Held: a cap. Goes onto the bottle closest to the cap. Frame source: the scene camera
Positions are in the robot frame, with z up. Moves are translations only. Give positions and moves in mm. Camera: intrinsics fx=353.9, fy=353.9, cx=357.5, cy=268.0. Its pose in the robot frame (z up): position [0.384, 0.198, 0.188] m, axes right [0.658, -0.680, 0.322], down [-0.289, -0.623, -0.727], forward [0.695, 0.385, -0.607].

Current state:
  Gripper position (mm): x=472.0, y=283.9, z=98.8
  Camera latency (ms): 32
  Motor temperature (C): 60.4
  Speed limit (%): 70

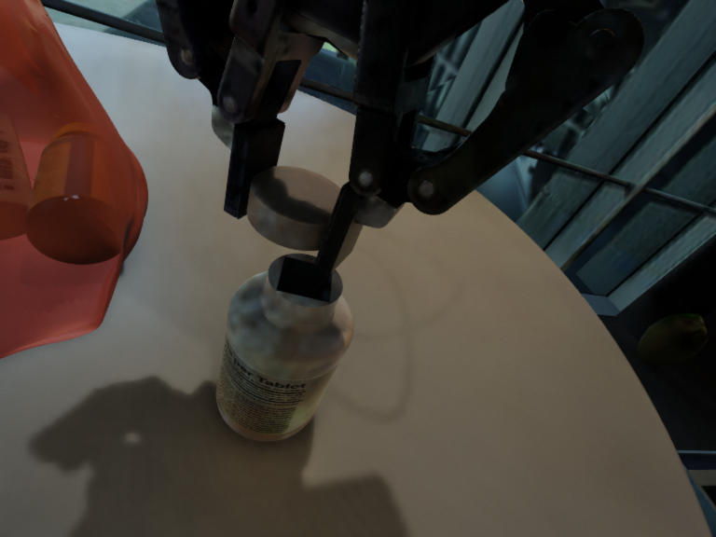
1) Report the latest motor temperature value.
60.4 C
